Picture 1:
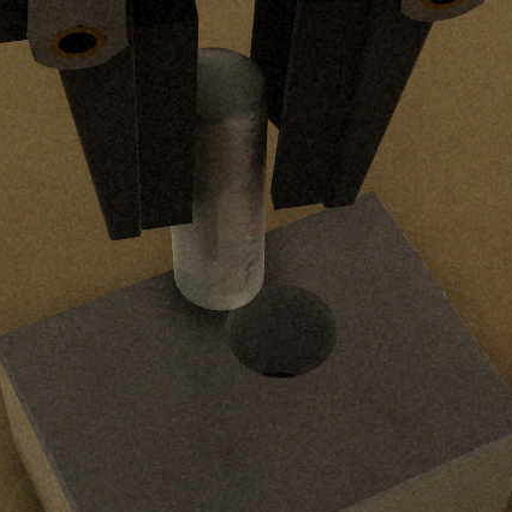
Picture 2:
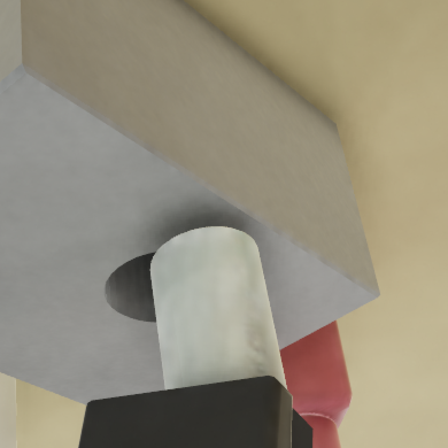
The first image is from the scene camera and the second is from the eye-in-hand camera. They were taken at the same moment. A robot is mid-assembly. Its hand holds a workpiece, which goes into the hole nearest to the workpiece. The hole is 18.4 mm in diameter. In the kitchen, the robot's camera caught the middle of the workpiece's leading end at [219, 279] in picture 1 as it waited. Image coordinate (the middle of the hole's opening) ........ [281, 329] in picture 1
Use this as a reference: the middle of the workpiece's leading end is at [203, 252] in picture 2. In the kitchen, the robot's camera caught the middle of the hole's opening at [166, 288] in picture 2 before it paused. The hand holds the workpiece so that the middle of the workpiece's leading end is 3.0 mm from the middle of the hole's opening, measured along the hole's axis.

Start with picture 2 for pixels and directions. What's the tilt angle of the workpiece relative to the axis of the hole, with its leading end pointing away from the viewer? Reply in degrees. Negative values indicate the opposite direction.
0.2

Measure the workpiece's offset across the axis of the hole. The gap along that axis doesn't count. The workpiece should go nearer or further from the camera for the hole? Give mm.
Further, 11.8 mm.

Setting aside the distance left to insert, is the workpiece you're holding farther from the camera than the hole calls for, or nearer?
Nearer

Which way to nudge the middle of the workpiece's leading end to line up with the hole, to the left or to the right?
left

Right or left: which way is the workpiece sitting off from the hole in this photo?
right

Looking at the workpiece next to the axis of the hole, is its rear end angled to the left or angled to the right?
right
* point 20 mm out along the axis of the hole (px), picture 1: [286, 259]
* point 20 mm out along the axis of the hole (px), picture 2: [181, 408]
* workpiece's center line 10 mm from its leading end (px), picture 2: [214, 313]
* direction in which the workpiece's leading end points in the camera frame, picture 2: [-0.15, -0.81, 0.56]
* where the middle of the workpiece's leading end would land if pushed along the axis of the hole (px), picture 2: [200, 235]
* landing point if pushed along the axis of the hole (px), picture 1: [219, 289]

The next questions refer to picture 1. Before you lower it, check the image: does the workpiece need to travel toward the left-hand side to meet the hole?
No

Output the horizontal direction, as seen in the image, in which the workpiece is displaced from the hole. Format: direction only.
left
